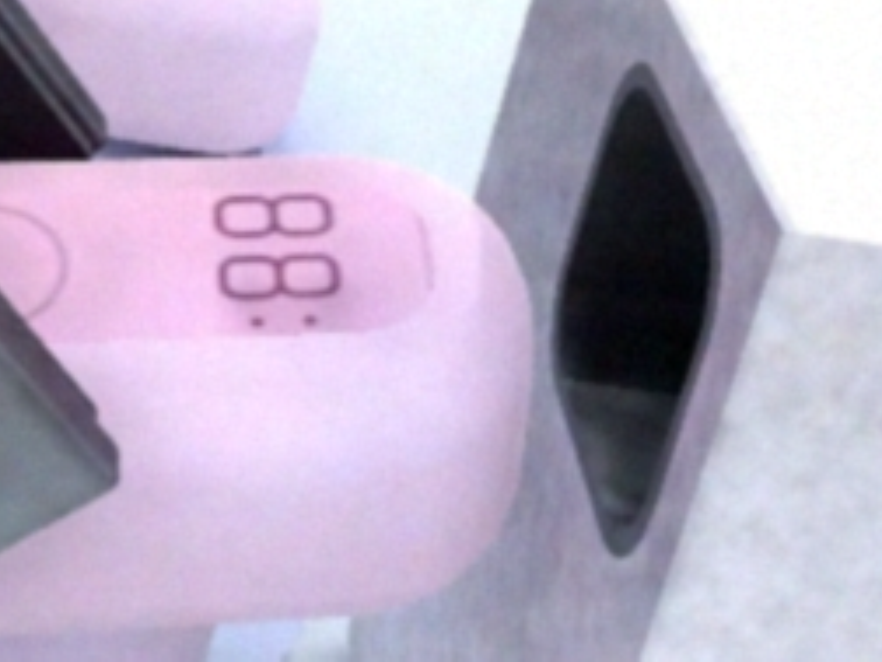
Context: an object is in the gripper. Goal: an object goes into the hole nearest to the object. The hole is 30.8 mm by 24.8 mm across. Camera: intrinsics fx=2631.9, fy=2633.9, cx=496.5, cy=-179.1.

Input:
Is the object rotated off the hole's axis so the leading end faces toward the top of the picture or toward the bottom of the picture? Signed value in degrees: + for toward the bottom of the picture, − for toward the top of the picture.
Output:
-11
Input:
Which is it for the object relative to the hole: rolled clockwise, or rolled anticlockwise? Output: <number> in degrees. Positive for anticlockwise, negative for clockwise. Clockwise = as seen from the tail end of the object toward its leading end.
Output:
-13
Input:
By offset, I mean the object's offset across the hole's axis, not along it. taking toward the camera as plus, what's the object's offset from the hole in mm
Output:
-4.4 mm
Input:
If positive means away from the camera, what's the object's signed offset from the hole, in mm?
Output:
+4.4 mm
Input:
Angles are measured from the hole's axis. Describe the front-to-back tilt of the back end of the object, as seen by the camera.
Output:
Leaning away from the camera
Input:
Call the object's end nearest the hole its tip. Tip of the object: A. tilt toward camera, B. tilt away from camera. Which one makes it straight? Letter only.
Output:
B
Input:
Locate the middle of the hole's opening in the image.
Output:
[628, 299]
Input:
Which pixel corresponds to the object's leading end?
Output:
[523, 371]
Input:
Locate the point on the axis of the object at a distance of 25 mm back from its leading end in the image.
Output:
[180, 385]
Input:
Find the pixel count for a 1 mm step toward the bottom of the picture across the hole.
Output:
13.9
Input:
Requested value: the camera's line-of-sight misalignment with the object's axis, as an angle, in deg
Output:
81°
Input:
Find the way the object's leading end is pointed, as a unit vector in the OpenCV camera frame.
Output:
[0.99, -0.01, 0.16]
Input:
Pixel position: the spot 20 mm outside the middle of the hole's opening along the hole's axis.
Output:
[363, 257]
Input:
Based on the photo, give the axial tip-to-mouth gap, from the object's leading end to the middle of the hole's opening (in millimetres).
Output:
5.8 mm
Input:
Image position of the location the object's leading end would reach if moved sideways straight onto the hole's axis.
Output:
[552, 287]
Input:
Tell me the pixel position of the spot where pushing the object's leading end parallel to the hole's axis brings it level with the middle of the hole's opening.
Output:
[598, 383]
